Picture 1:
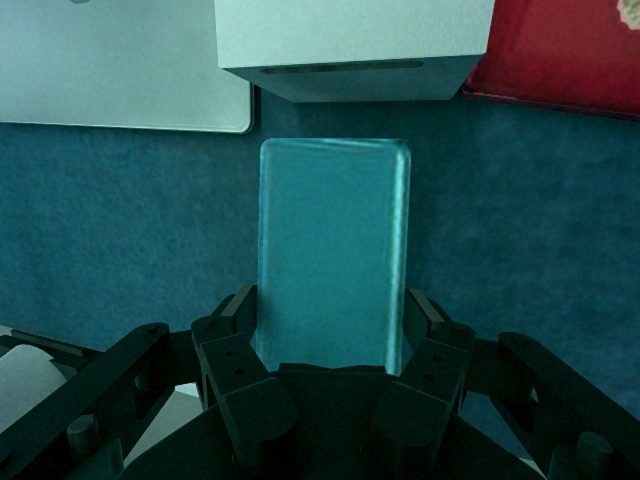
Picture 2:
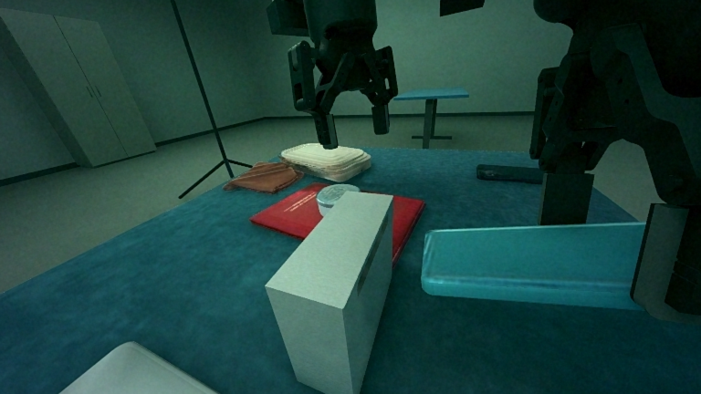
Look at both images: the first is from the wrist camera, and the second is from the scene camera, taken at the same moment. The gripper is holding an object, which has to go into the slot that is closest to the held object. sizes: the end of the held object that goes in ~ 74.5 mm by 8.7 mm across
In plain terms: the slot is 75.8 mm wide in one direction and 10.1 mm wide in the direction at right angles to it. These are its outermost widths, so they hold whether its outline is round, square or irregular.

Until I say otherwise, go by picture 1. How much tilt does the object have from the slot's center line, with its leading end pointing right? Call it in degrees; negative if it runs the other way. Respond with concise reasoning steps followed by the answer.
Leading end at [333, 138]
50 mm back along its center line: [333, 240]
If it were straight, that would be at [329, 236]
The difference has a component of 4.2 px right
At about 1.93 px/mm, that's 4.2 / 1.93 = 2.2 mm
Its back end leans asin(2.2 / 50) = 3° that way, so its leading end points left
Answer: -3
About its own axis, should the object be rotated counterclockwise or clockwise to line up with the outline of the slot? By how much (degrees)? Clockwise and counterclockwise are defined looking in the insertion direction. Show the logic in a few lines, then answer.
Across its leading end, its midline runs from [265, 139] to [402, 137]
Matched to the slot, that would run from [270, 143] to [405, 132]
So it's rolled about 15° clockwise
Answer: Counterclockwise, 15°
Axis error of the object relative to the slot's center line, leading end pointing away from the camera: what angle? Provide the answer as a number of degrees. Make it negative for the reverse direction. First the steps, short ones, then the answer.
If it were straight, the object would be seen about 87° from end-on
It's seen about 75° from end-on
Its back end leans 87 - 75 = 12° towards the camera, so its leading end points away from the camera
Answer: 12
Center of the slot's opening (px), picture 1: [336, 68]
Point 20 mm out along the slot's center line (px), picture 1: [334, 115]
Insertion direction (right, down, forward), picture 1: [0.03, -0.96, -0.28]
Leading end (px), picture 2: [422, 256]
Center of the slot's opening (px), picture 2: [375, 247]
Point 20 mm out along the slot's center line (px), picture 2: [406, 252]
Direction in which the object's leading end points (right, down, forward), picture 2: [-0.93, 0.11, 0.35]
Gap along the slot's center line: 30.3 mm
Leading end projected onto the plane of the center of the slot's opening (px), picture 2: [375, 247]
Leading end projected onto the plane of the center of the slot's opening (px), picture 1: [336, 68]
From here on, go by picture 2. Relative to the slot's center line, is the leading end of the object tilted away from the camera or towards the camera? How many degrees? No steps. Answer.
Away, 3°
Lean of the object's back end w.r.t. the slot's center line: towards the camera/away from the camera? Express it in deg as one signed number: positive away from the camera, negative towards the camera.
-3
